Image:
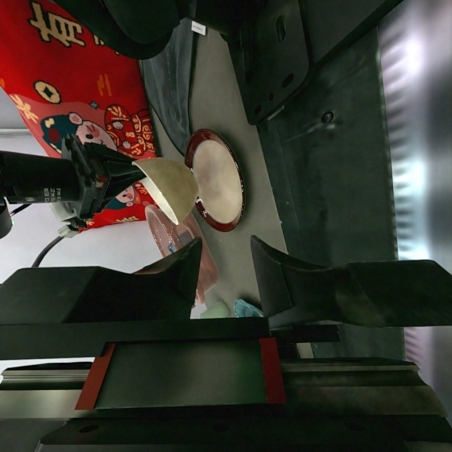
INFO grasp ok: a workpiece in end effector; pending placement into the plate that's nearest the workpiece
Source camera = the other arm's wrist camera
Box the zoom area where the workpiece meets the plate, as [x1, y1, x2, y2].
[130, 40, 360, 270]
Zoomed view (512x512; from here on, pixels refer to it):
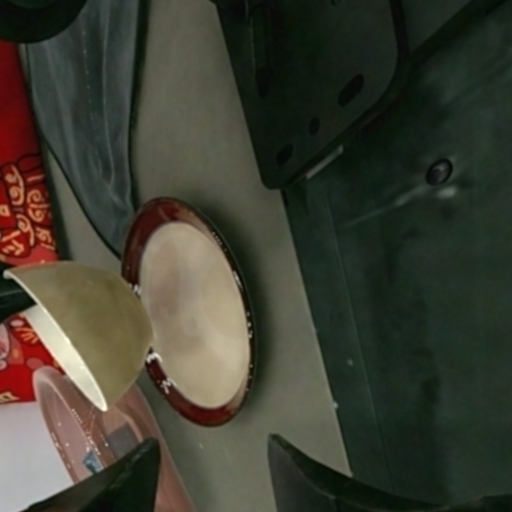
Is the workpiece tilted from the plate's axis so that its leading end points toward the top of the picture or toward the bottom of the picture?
Up
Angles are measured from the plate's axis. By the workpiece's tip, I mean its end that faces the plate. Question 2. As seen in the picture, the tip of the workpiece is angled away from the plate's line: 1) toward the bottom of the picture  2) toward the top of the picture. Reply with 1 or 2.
2
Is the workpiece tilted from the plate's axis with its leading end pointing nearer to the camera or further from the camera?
Nearer
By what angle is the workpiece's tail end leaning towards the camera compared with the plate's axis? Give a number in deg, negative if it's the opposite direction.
-3
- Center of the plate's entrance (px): (174, 328)
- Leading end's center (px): (127, 309)
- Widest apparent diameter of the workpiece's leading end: 90 px
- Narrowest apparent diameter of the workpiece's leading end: 29 px
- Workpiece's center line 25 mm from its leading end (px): (102, 323)
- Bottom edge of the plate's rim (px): (199, 424)
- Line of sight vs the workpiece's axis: 70 degrees
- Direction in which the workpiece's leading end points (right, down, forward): [0.72, -0.59, 0.38]
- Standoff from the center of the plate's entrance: 39 mm
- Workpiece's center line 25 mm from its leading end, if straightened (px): (99, 315)
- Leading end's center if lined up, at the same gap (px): (137, 338)
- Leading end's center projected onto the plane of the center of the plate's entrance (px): (165, 301)
